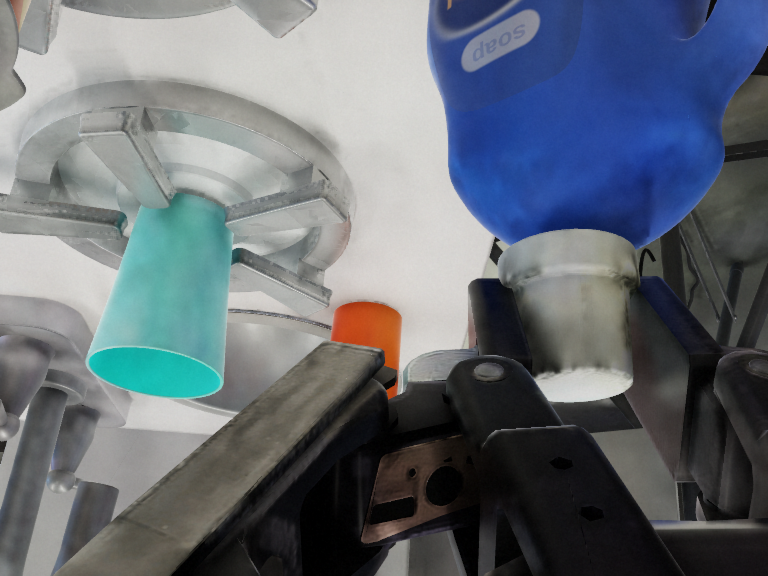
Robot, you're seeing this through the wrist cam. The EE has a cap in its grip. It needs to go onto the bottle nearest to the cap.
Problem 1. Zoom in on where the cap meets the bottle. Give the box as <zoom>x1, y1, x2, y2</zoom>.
<zoom>410, 170, 670, 430</zoom>
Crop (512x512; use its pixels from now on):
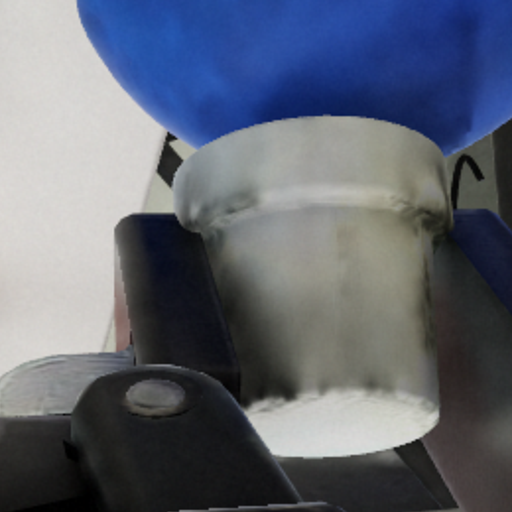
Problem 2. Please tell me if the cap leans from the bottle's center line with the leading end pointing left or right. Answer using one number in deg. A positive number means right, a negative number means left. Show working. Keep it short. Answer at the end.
Leading end at (307, 176)
20 mm back along its center line: (324, 376)
If it were straight, that would be at (314, 369)
The difference has a component of 9.4 px right
At about 11.41 px/mm, that's 9.4 / 11.41 = 0.8 mm
Its rear end leans asin(0.8 / 20) = 2° that way, so its leading end points left
=> -2
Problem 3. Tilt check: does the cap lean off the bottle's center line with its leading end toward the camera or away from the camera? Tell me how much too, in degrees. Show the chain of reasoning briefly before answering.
If it were straight, the cap would be seen about 60° from end-on
It's seen about 65° from end-on
Its rear end leans 65 - 60 = 5° away from the camera, so its leading end points toward the camera
=> 5° toward
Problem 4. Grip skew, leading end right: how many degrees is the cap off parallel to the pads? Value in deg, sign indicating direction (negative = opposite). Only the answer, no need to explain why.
1
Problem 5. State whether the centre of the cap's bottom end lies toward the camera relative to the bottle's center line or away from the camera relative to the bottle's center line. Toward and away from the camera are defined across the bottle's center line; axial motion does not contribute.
Toward
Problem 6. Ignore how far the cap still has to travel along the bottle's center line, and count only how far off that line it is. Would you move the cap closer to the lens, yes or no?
No
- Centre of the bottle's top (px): (365, 149)
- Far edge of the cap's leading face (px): (311, 229)
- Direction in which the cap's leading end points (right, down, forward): [0.01, -0.91, 0.40]
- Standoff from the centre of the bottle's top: 4.7 mm
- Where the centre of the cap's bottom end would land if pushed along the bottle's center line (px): (305, 133)
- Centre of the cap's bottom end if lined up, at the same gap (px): (367, 191)
